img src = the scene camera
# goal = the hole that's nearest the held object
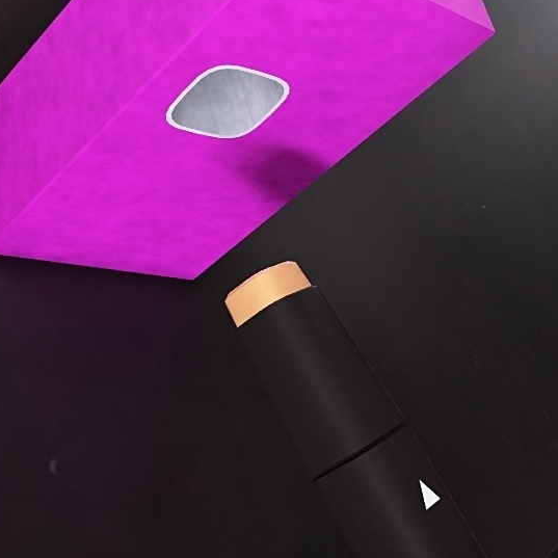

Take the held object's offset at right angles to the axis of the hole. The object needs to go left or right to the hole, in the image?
Right

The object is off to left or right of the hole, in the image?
Left

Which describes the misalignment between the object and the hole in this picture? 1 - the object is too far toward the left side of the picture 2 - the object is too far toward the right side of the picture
1

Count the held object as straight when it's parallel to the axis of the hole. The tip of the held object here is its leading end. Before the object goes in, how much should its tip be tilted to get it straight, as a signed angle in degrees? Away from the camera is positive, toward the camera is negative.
+16°

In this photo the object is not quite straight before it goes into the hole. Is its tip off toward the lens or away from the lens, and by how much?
Toward the lens, 16°

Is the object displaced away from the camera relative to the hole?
No

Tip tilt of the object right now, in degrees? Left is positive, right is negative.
+14°

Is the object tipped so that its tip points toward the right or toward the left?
Its tip points toward the left.
